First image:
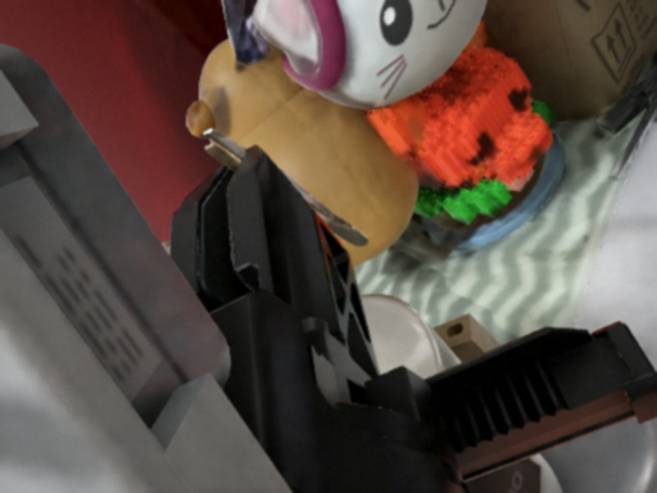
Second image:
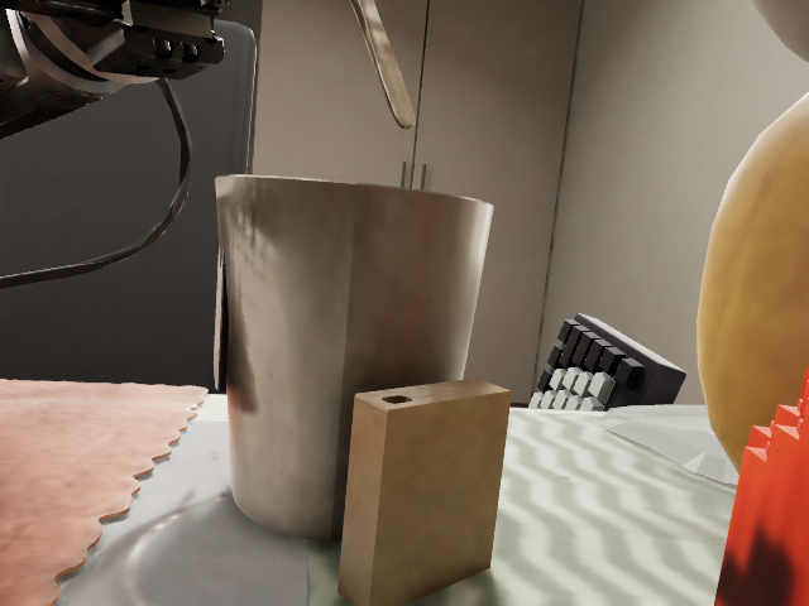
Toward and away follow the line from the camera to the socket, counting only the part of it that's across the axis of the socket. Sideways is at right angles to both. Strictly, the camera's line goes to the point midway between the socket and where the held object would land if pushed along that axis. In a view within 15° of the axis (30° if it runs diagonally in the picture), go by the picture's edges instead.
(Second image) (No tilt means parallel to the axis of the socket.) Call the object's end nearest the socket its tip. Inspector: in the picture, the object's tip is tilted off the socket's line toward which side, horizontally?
Right

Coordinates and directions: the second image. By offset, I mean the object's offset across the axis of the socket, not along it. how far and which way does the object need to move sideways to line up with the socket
3.6 mm right

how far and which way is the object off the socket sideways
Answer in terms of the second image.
3.6 mm left

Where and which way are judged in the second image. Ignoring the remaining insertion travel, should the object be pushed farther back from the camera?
No.

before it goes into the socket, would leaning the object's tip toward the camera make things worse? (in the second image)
yes
